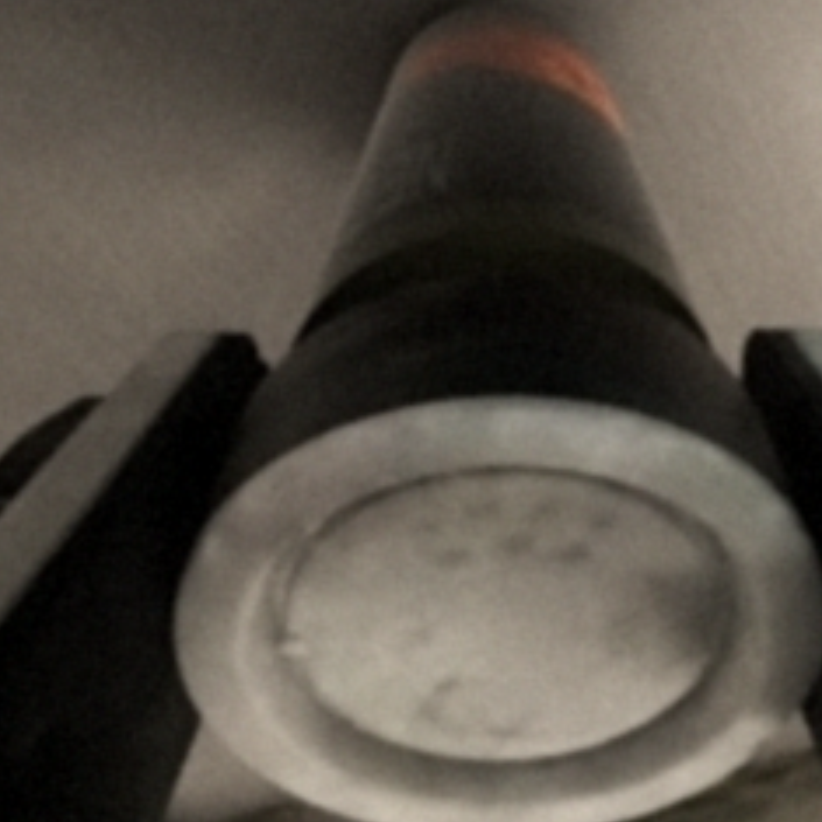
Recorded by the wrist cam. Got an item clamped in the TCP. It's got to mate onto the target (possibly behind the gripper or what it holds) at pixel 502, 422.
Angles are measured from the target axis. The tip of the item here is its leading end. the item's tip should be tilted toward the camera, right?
no
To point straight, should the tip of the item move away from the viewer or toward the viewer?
away
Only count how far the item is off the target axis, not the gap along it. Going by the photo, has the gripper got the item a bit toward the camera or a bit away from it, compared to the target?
A bit toward the camera, 3.2 mm.
